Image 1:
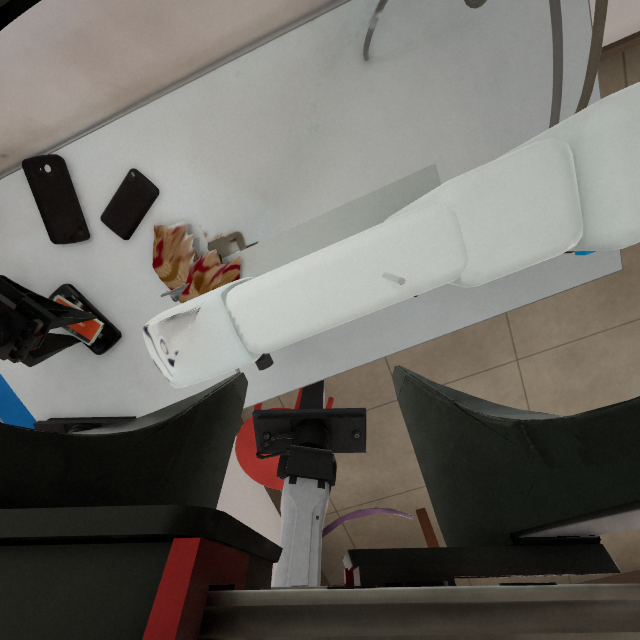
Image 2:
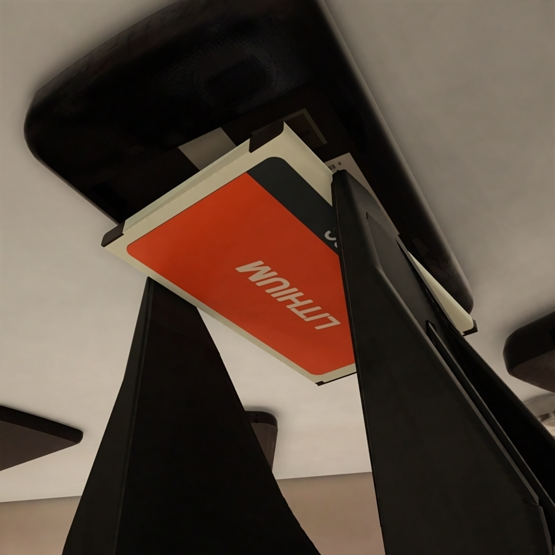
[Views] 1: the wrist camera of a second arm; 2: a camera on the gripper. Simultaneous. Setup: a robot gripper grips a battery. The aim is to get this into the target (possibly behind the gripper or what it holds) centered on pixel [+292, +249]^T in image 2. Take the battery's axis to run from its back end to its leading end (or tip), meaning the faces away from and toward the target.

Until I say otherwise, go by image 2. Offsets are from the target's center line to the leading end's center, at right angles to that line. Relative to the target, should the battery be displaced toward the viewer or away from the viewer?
Toward the viewer
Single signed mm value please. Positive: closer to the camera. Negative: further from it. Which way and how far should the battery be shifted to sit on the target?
4.8
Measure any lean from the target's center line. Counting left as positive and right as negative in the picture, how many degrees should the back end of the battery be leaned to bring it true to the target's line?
-3°
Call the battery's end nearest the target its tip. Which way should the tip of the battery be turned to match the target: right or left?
Left
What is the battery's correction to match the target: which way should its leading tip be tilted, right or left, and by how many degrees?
Left, 3 degrees
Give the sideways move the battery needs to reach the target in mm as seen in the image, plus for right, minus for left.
-2.7 mm
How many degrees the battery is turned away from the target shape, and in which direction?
10° counterclockwise
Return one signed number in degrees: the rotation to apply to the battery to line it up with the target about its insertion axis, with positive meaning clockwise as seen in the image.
10
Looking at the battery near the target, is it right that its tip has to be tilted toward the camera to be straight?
Yes
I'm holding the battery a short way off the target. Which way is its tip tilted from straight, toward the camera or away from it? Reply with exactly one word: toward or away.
away
